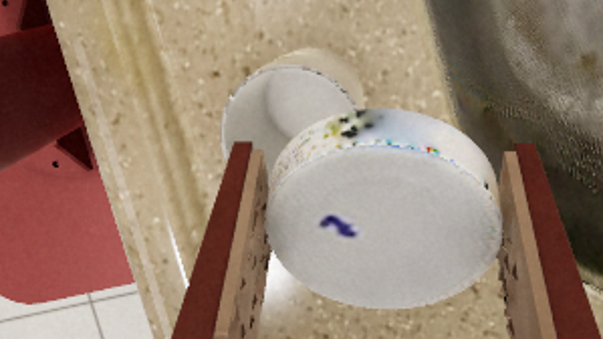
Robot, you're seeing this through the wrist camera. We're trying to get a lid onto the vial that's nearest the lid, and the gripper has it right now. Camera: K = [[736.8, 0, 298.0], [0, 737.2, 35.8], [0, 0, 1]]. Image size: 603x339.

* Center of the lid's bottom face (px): [381, 195]
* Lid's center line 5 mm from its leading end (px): [381, 215]
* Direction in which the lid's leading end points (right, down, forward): [0.09, -0.54, 0.84]
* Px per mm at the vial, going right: 3.8
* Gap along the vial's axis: 53.1 mm
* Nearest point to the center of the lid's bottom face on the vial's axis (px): [253, 207]
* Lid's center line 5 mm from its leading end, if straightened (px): [381, 204]

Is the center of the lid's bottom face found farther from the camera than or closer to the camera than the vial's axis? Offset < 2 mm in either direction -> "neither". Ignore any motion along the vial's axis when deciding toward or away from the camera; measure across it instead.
Closer

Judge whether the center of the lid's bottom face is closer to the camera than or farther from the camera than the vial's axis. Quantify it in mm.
10.3 mm closer

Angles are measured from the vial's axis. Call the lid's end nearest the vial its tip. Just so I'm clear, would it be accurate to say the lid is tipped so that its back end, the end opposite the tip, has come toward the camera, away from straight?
No
